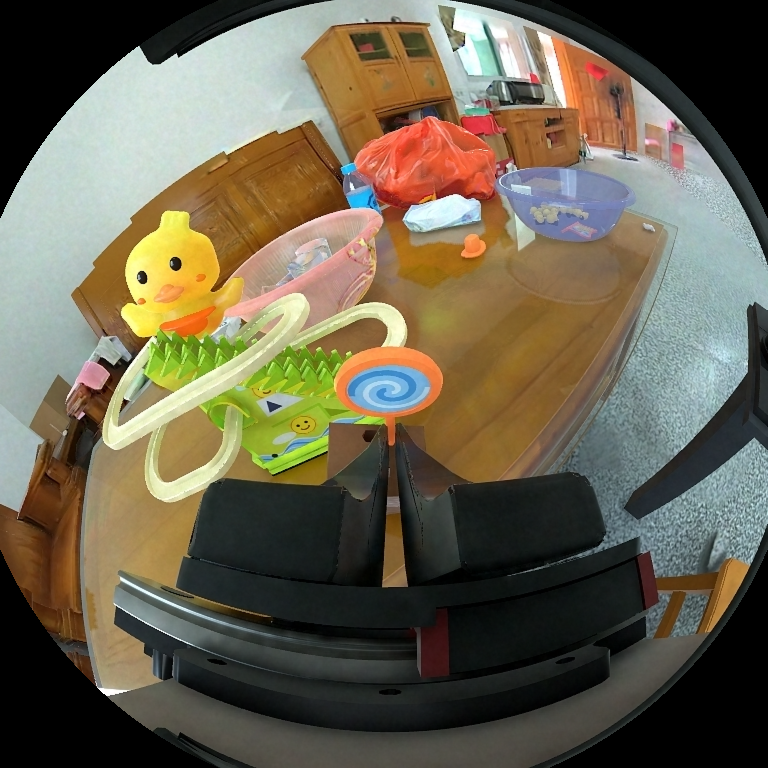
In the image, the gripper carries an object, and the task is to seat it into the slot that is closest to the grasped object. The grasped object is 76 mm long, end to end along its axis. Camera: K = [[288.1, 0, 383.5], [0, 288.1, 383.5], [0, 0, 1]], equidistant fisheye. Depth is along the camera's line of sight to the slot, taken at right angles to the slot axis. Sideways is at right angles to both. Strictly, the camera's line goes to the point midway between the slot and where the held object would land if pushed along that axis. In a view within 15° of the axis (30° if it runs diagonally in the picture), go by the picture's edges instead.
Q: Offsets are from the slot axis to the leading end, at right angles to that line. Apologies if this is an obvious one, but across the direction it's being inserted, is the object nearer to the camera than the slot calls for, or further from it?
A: nearer
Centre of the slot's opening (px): [383, 436]
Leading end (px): [390, 442]
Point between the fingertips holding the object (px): [391, 420]
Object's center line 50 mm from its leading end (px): [388, 392]
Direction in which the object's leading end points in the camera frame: [0.04, 0.58, 0.81]
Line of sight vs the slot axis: 23°
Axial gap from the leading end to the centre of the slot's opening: 3 mm
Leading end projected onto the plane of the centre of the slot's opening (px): [389, 444]
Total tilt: 12°
